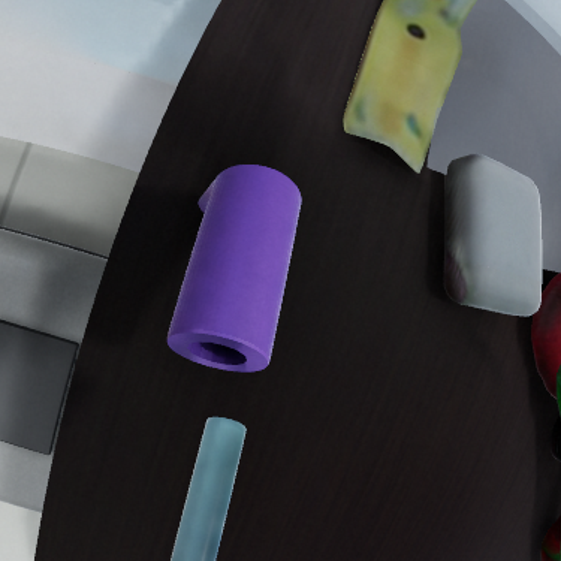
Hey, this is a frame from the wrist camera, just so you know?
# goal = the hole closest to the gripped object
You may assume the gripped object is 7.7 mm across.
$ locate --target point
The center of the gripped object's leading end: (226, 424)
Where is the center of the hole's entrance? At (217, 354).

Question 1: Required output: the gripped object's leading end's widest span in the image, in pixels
40
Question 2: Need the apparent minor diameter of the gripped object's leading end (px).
12
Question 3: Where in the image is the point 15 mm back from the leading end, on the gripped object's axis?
(207, 501)
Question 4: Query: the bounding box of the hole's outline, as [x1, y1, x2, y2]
[187, 341, 247, 364]
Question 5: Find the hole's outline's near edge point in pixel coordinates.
(218, 344)
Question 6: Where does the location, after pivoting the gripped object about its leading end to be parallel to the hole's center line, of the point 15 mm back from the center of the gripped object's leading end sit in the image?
(208, 502)
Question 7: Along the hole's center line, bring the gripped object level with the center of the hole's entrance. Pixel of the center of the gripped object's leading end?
(240, 362)
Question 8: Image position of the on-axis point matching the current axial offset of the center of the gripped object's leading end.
(201, 417)
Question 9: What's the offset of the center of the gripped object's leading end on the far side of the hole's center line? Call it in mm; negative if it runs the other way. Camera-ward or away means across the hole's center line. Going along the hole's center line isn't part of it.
1.8
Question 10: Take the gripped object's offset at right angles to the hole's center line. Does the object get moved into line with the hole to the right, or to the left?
left
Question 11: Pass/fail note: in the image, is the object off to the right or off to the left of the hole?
Off to the right
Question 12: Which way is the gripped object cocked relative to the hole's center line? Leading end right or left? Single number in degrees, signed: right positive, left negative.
1
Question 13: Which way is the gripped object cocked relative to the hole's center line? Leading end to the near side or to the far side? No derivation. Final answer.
far side
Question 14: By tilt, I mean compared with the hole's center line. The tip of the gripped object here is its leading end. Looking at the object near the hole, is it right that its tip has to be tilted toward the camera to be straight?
Yes
